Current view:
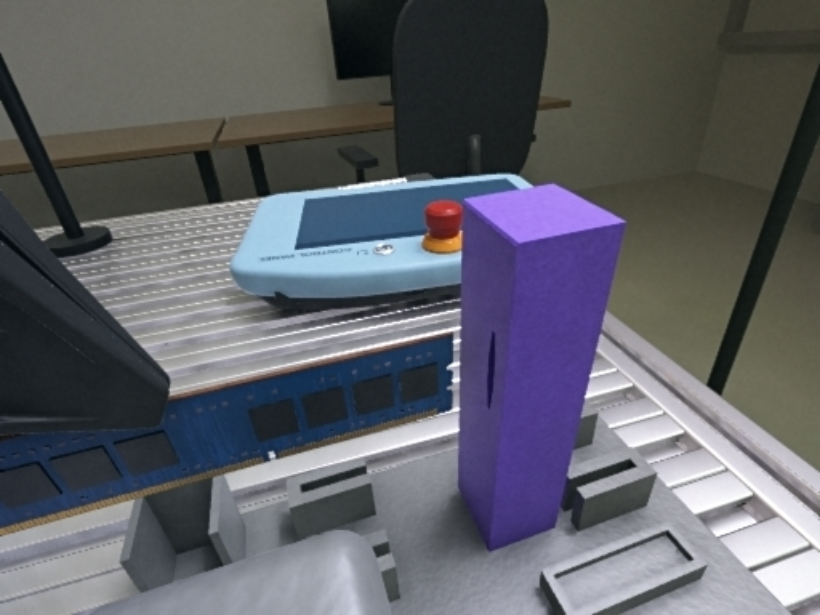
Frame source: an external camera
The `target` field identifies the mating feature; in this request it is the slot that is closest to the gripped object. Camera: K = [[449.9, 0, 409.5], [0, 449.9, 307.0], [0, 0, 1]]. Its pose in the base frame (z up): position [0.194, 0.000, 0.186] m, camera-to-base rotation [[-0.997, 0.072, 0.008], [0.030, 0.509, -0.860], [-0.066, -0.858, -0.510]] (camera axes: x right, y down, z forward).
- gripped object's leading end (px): [452, 373]
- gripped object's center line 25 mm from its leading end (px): [369, 394]
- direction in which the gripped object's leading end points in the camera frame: [0.95, -0.20, 0.23]
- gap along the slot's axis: 12.9 mm
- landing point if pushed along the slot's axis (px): [491, 362]
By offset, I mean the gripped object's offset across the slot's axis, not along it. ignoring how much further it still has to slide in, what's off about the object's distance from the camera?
it's too close
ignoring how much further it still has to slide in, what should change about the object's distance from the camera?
make it farther
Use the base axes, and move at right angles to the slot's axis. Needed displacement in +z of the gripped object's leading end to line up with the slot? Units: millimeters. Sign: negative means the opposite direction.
-3.9
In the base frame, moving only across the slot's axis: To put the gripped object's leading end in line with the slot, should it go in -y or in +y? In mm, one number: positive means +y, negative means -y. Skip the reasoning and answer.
-0.4
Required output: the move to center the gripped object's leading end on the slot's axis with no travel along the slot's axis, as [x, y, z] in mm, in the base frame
[0.1, -0.4, -3.9]
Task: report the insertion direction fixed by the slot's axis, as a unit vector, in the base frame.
[-0.96, -0.28, 0.00]
